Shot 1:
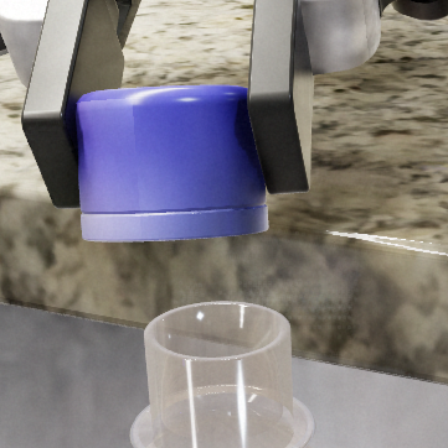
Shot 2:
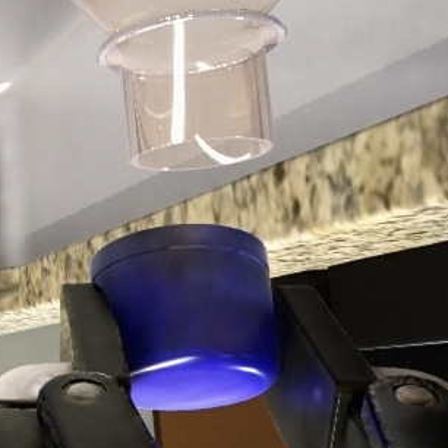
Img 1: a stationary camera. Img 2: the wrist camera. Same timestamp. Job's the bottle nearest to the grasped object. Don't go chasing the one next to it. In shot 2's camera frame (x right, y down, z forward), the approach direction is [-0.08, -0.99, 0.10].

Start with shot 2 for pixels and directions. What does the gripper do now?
Tilt the grasped object's rear end 17° away from the viewer, pivoting on its leading end. Move the grasped object 5.9 mm to the right. Then push it straight on.
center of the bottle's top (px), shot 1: [217, 330]
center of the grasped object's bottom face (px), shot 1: [176, 234]
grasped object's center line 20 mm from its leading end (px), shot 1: [167, 111]
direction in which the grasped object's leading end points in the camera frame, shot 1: [0.04, 0.98, 0.20]
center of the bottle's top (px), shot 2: [201, 154]
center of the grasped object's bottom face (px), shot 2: [177, 261]
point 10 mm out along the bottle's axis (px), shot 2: [207, 211]
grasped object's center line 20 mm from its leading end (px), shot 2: [187, 371]
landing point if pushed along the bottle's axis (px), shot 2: [167, 159]
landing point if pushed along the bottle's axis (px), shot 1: [183, 334]
